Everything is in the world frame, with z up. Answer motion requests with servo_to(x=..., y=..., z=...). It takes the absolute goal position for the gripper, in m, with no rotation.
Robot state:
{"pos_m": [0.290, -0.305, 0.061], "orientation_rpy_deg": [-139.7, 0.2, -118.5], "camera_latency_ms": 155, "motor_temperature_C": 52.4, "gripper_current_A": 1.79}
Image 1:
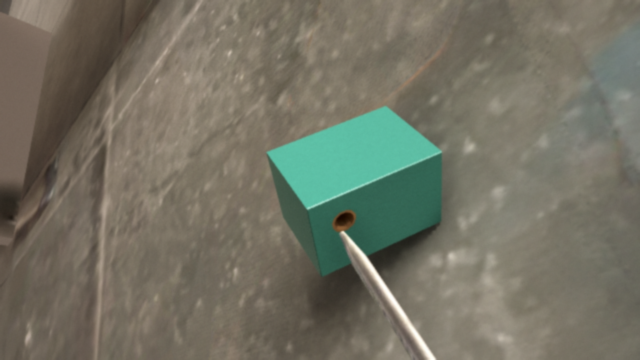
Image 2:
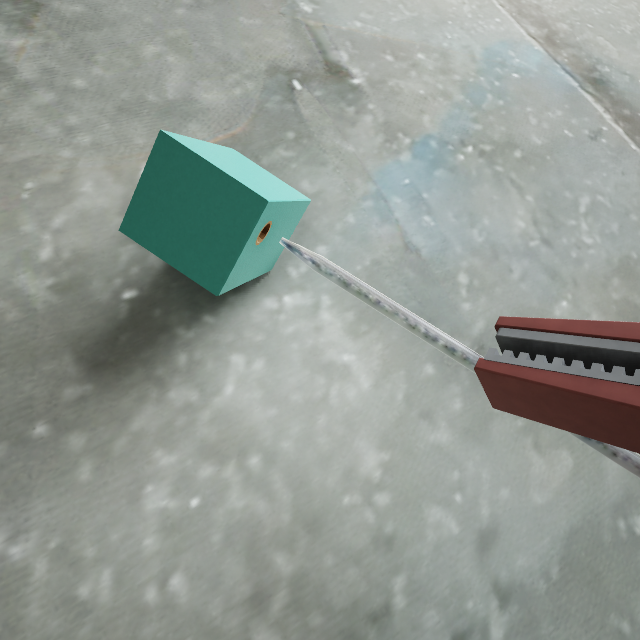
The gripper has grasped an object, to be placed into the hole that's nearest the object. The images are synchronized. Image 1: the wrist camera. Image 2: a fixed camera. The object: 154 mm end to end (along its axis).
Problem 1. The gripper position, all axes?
[0.290, -0.305, 0.061]
